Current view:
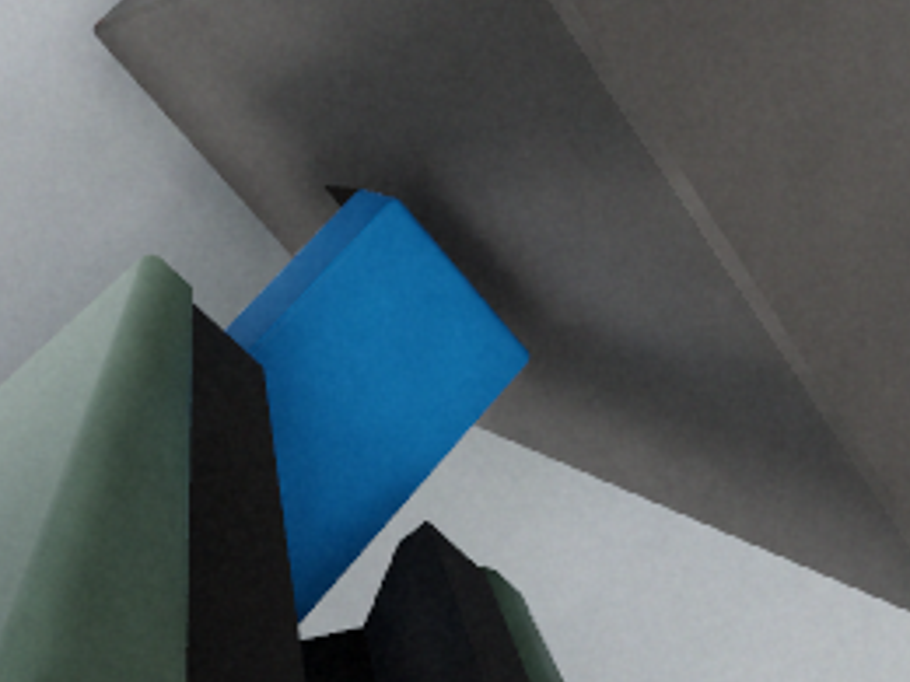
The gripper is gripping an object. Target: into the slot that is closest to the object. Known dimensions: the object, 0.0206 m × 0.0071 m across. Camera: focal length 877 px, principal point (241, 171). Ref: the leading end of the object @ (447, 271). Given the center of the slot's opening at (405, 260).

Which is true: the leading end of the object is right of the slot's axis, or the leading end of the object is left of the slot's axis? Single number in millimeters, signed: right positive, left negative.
3.8
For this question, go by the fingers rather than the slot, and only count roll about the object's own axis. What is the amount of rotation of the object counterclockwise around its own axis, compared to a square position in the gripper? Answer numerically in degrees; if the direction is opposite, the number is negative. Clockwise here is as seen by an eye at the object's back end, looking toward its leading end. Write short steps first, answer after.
Across its leading end, its midline runs from (378, 189) to (511, 346)
Square in the fingers, that would run from (376, 189) to (514, 347)
So it's rolled about 2° clockwise
So: -2
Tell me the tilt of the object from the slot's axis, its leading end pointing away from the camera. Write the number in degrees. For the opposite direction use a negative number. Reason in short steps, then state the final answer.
If it were straight, the object would be seen about 69° from end-on
It's seen about 76° from end-on
Its back end leans 76 - 69 = 7° away from the camera, so its leading end points toward the camera
So: -7
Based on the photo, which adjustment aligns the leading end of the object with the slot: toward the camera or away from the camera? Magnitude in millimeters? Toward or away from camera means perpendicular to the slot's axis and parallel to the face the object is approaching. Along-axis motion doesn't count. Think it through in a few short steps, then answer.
Leading end at (447, 271), slot at (405, 260)
Gap along the axis ≈ 3.5 mm
Pushed straight in, it lands at (470, 242)
Its miss has a component of 53.9 px toward the camera
Scale that way ≈ 3.67 px/mm
Offset = 53.9 / 3.67 = 14.7 mm
So: Away, 14.7 mm
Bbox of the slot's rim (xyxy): [322, 185, 488, 335]
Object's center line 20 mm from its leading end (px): (293, 440)
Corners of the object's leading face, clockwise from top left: (359, 185), (398, 194), (536, 357), (488, 335)
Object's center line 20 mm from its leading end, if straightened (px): (306, 450)
